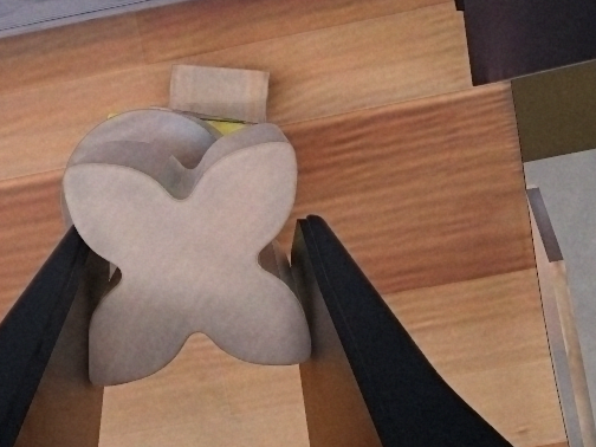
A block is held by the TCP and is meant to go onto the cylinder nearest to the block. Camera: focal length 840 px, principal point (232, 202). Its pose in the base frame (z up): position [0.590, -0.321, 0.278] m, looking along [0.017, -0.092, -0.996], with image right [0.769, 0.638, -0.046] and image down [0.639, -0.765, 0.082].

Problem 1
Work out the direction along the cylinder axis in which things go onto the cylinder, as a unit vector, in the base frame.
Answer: [0.00, 0.00, -1.00]
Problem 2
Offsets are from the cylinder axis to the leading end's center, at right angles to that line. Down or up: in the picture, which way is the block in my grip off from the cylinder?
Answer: down
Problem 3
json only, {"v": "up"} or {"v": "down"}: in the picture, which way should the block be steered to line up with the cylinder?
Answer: {"v": "up"}
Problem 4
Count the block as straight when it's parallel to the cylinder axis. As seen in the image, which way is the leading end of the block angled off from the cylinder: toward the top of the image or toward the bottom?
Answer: top
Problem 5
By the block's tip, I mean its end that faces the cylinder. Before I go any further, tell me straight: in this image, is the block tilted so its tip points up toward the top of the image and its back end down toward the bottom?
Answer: Yes
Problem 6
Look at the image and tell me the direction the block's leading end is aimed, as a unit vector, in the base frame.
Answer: [-0.10, 0.03, -0.99]
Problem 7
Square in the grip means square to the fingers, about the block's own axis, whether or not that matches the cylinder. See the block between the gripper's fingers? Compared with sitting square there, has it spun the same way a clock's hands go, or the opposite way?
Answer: It has spun the opposite way to a clock's hands, by 5°.
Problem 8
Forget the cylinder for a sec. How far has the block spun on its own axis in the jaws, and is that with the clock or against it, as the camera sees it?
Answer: 5 degrees against the clock
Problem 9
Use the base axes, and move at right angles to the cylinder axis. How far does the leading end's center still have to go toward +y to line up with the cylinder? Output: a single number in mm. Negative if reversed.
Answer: -4.7
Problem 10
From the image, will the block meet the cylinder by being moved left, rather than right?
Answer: Yes
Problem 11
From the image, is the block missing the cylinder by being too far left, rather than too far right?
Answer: No
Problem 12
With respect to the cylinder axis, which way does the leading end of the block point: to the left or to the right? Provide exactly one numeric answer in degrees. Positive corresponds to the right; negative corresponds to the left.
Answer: -3
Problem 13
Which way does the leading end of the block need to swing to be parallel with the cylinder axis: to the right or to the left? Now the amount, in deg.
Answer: Right, 3 degrees
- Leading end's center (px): (197, 222)
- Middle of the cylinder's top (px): (149, 199)
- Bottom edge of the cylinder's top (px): (149, 289)
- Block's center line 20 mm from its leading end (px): (191, 257)
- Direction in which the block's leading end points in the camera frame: [-0.01, -0.17, 0.99]
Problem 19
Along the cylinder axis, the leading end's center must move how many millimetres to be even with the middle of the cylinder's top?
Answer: Can't tell exactly when looking along the axis: probably 11 to 26 mm. A side view would settle it.
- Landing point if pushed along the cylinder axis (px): (208, 209)
